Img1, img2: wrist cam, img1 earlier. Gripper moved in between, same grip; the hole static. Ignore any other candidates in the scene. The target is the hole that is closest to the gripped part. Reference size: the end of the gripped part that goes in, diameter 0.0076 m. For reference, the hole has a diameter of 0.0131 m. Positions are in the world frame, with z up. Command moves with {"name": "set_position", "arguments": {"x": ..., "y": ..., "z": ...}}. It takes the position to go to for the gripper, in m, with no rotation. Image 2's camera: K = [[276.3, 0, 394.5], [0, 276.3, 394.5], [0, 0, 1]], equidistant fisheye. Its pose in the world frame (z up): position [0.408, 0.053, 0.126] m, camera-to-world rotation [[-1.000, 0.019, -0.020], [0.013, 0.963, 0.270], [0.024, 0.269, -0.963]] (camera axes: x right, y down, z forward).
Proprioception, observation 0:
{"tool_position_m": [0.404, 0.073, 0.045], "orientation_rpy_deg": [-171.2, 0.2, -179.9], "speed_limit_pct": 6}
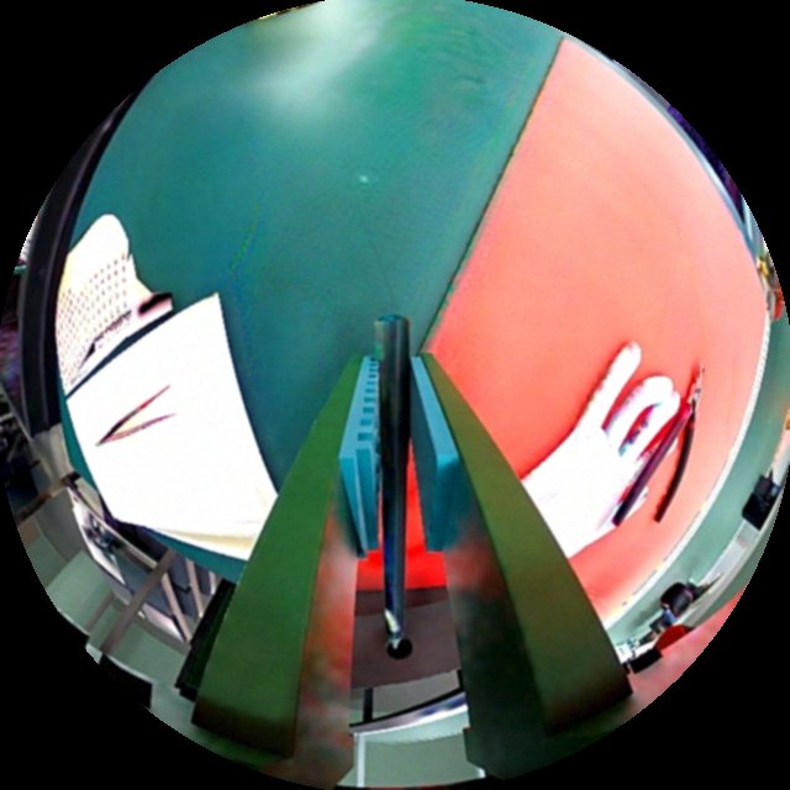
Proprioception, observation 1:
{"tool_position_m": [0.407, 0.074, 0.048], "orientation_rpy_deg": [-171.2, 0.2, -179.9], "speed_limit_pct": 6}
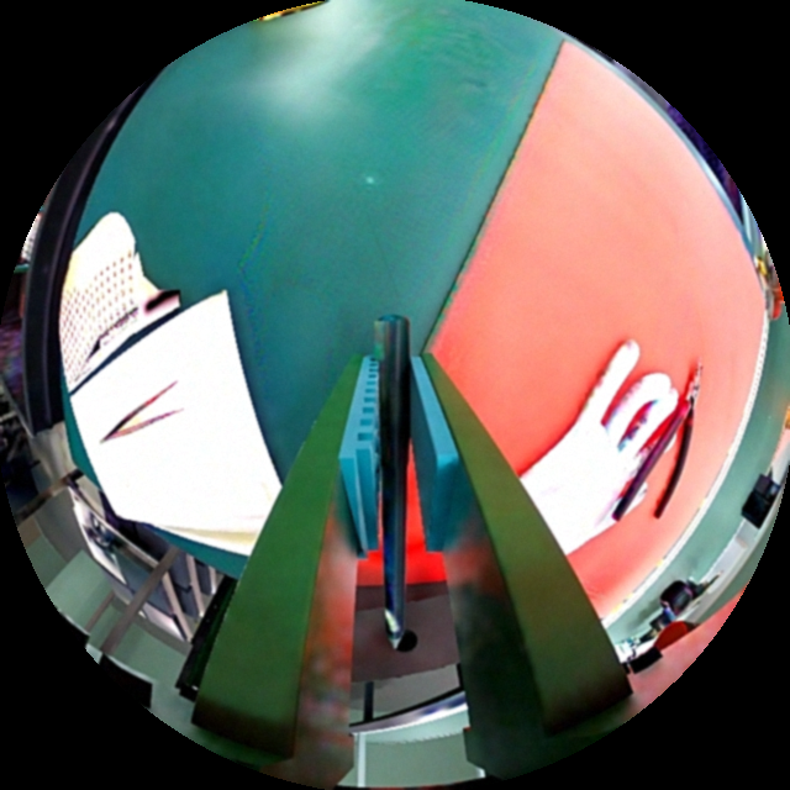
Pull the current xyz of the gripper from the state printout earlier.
[0.407, 0.074, 0.048]
